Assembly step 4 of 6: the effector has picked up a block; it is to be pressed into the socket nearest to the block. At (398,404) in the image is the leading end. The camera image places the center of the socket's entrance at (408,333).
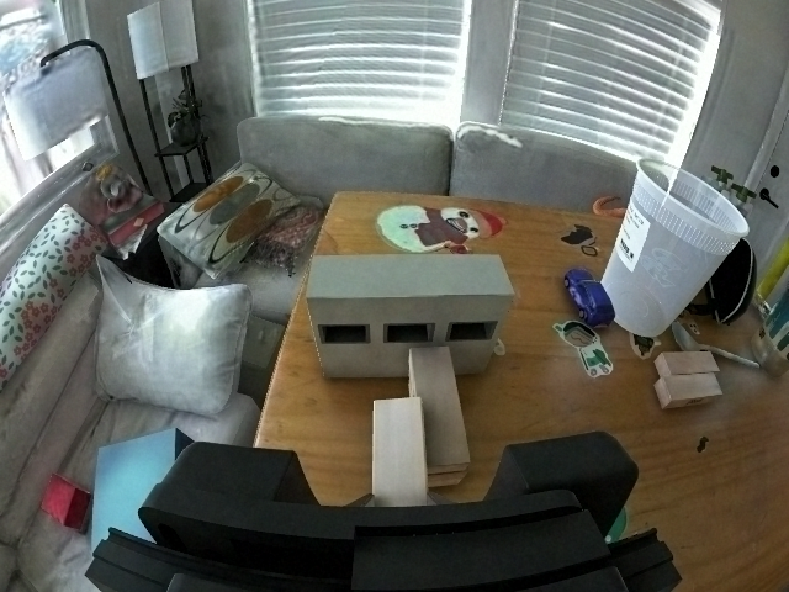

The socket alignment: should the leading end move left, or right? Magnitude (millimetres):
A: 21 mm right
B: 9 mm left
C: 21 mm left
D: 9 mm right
D

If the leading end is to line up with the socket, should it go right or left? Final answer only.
Right

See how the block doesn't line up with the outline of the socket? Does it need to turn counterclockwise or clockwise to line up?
clockwise
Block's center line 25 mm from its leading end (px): (400,448)
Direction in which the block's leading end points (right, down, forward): [-0.02, -0.71, 0.71]
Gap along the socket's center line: 48 mm
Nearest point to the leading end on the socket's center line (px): (415,403)
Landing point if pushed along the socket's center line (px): (394,333)
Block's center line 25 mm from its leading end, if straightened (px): (401,448)
